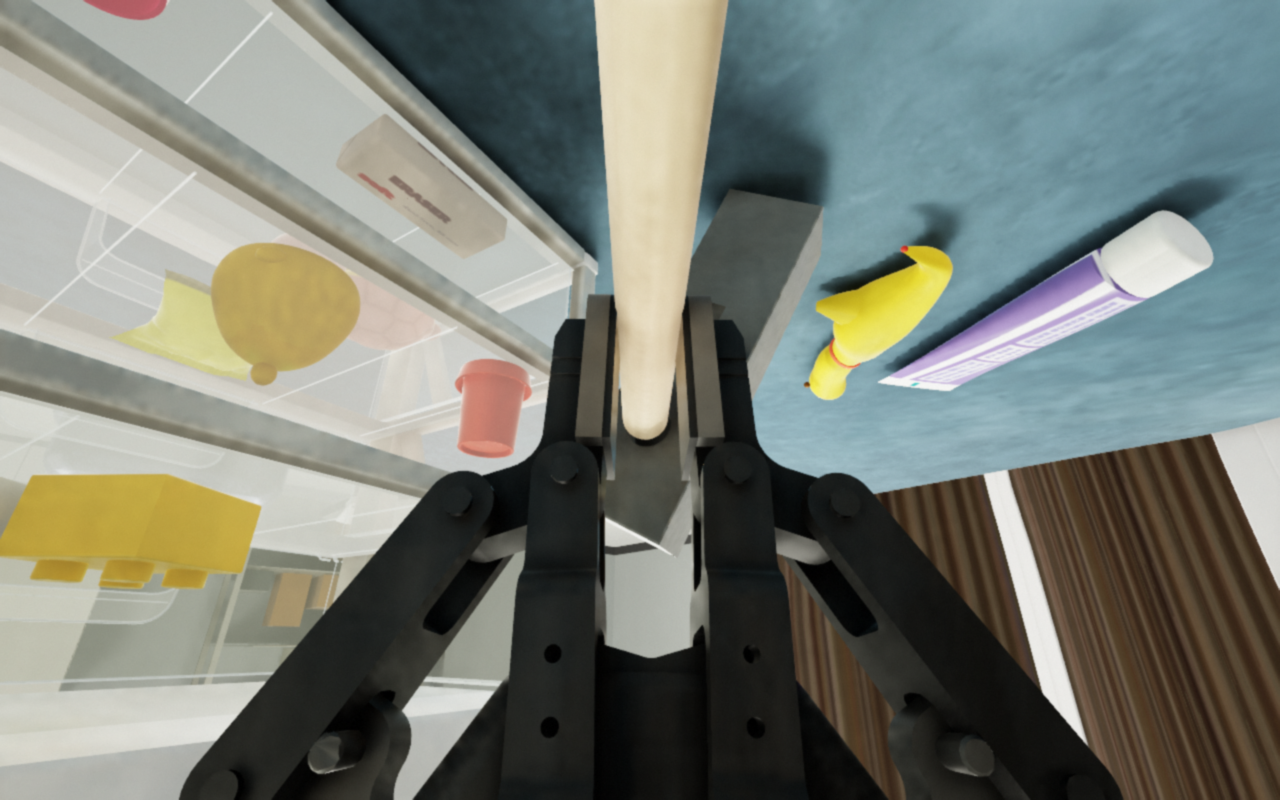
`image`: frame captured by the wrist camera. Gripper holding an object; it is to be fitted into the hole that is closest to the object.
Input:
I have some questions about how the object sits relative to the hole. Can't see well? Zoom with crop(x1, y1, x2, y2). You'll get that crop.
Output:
crop(520, 340, 700, 520)
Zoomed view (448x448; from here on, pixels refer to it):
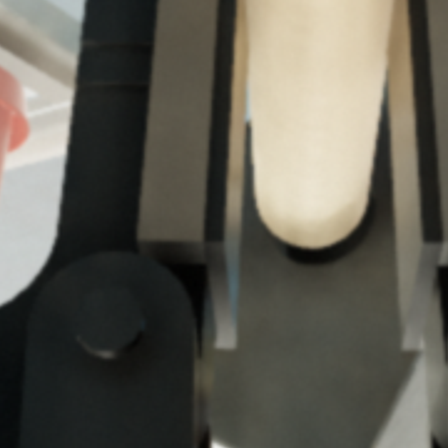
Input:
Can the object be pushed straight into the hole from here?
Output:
Not yet. Swing the object's rear end 15 degrees to the left, pivoting on its leading end. Then slide it straight in.
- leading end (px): (311,200)
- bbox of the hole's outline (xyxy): [262, 156, 375, 264]
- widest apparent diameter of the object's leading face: 107 px
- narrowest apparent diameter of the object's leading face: 99 px
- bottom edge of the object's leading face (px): (311,251)
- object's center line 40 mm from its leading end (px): (316,68)
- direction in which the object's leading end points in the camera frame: [0.00, 0.40, 0.92]
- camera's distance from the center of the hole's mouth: 18.6 cm
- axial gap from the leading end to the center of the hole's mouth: 4.1 mm
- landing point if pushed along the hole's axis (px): (318,211)
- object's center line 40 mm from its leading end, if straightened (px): (219,67)
